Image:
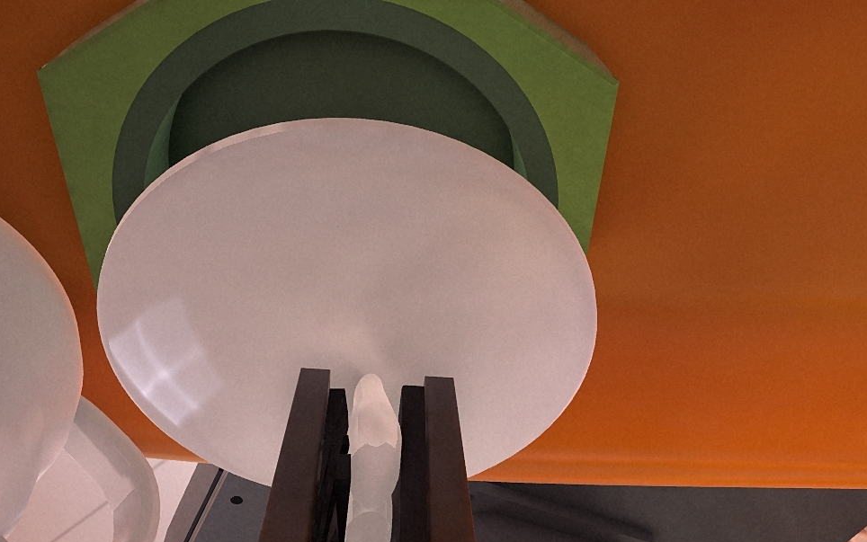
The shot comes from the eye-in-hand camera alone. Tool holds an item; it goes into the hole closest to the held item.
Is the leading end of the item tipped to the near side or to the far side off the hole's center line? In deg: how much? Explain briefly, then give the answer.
Leading end at [353, 337]
30 mm back along its center line: [341, 500]
If it were straight, that would be at [347, 487]
The difference has a component of 13.8 px to the far side
At about 5.43 px/mm, that's 13.8 / 5.43 = 2.5 mm
Its rear end leans asin(2.5 / 30) = 5° that way, so its leading end points to the near side
Final answer: 5° to the near side

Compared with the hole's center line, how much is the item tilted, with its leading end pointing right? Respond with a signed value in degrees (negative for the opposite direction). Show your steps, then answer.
Leading end at [353, 337]
30 mm back along its center line: [341, 500]
If it were straight, that would be at [347, 487]
The difference has a component of 5.2 px left
At about 8.14 px/mm, that's 5.2 / 8.14 = 0.6 mm
Its rear end leans asin(0.6 / 30) = 1° that way, so its leading end points right
Final answer: 1

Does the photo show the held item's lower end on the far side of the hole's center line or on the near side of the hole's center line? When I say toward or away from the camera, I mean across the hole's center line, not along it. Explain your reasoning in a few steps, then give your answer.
Leading end at [353, 337], hole at [341, 224]
Gap along the axis ≈ 37.5 mm
Pushed straight in, it lands at [358, 221]
Its miss has a component of 4.4 px to the near side
Scale that way ≈ 4.38 px/mm
Offset = 4.4 / 4.38 = 1.0 mm
Final answer: Near side

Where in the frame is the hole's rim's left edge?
[144, 210]

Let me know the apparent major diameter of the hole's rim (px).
387

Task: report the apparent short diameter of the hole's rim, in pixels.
337

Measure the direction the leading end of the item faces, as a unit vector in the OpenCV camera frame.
[-0.03, -0.63, 0.78]

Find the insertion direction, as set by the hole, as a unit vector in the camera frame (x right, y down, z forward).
[-0.06, -0.56, 0.83]

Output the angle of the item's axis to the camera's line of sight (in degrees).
43

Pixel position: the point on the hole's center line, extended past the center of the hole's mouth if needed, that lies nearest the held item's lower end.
[331, 340]
